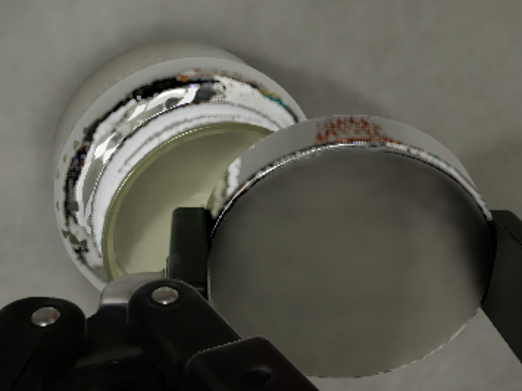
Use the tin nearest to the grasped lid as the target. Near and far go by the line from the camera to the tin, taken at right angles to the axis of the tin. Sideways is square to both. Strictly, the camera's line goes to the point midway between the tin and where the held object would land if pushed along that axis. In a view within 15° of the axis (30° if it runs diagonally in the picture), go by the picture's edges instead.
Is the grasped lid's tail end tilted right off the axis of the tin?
no
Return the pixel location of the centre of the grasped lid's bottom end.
(339, 237)
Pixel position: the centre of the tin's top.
(220, 235)
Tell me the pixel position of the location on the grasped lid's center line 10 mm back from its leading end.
(346, 265)
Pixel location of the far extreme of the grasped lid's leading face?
(402, 326)
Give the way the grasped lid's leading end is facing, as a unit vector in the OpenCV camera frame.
[0.01, -0.42, 0.91]
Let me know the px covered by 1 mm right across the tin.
3.9
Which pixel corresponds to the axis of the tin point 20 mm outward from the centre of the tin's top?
(244, 275)
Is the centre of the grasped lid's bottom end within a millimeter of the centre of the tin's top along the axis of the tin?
no
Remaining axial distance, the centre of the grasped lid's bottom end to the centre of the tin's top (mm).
24.0 mm
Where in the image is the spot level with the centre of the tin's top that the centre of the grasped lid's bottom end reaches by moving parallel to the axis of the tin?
(299, 194)
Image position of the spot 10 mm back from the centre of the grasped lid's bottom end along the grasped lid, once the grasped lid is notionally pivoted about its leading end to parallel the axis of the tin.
(359, 258)
